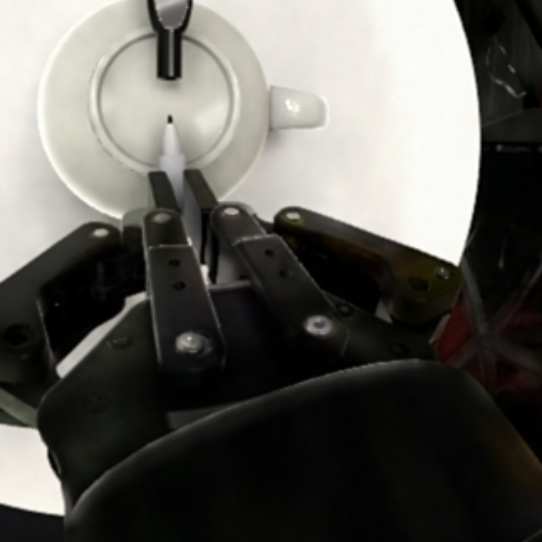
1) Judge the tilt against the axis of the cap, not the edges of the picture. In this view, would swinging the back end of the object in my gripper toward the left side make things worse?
No
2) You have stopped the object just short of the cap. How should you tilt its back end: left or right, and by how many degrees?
Left, 4°
